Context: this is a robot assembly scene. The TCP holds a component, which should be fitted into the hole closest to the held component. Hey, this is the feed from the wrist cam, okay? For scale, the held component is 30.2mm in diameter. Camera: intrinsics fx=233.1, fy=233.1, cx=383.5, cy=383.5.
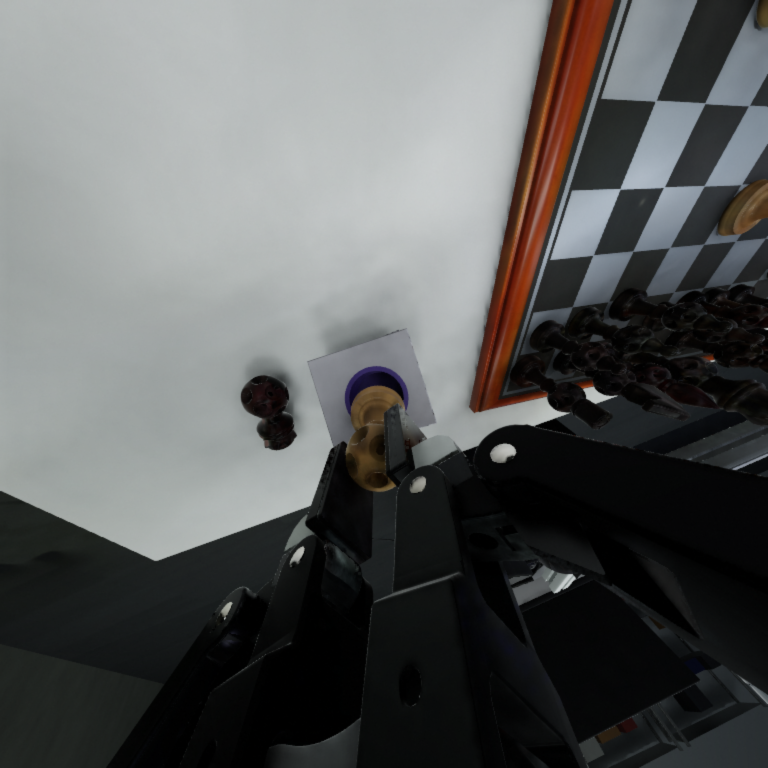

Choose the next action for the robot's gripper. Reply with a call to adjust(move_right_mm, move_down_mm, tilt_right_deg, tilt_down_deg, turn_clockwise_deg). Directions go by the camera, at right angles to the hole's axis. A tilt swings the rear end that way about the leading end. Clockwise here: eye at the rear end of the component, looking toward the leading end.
adjust(-1.9, -6.5, -5, -16, 0)
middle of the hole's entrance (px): (376, 398)
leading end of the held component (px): (378, 410)
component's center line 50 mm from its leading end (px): (374, 465)
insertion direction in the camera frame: [0.09, -0.01, 1.00]
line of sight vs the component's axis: 23°
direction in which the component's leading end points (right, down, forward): [0.00, -0.29, 0.96]
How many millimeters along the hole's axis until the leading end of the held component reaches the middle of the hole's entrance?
Hard to tell from nearly end-on: about 0 to 11 mm. A side view would help.
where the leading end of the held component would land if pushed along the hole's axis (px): (379, 409)
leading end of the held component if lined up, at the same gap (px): (374, 399)
